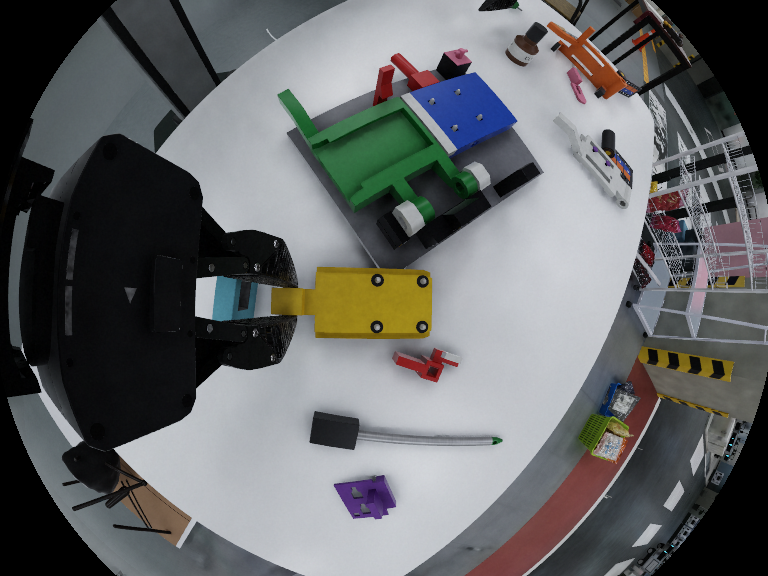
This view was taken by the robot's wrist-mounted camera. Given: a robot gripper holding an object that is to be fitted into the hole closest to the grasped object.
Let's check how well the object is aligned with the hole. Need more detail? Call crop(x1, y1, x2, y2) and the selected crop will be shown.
crop(230, 220, 410, 400)
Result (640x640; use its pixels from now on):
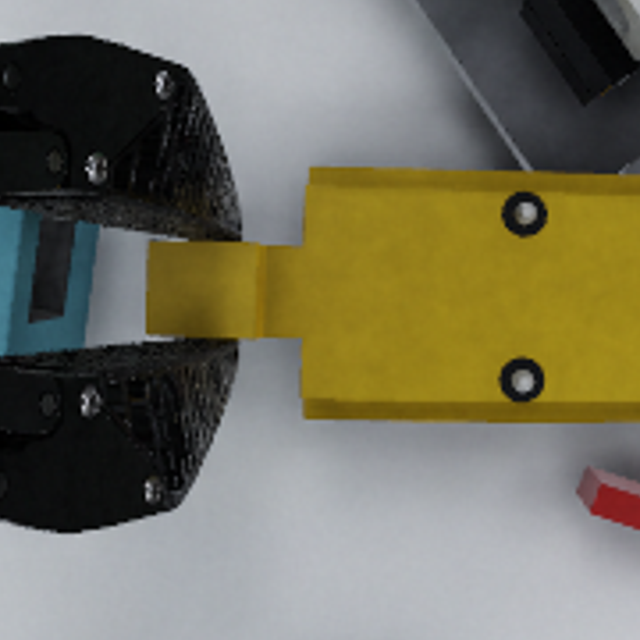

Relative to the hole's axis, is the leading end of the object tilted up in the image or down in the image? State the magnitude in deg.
down, 7 degrees

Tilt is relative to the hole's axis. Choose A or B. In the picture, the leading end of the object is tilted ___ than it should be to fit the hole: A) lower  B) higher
A

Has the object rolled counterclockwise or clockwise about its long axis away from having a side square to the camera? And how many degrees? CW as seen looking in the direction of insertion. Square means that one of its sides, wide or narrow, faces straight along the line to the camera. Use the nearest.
0 degrees

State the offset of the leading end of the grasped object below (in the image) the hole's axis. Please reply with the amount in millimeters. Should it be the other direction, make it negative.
1

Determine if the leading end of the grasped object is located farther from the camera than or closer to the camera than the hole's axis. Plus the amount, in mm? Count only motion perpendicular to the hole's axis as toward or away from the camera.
Hard to tell from this view: probably between 12 mm closer and 2 mm closer. I'd look again from closer, or from another side.

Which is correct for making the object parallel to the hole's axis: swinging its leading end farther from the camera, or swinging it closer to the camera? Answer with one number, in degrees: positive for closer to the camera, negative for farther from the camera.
2

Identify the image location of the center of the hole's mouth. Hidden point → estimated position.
(53, 267)

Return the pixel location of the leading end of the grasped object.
(158, 288)

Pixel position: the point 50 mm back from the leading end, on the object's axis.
(384, 294)

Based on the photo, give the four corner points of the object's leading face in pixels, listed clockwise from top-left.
(147, 239), (171, 244), (168, 332), (145, 335)

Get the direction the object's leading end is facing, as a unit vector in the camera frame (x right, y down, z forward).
[-0.99, -0.02, -0.12]

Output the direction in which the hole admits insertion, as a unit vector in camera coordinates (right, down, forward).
[-0.98, -0.15, -0.13]

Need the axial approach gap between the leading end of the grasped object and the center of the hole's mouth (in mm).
27 mm

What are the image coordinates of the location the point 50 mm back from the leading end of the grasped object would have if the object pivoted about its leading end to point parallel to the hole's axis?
(381, 324)

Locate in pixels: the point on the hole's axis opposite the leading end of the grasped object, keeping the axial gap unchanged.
(162, 286)

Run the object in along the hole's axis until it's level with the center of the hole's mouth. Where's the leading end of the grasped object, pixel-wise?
(48, 269)

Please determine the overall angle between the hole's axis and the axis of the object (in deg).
7 degrees
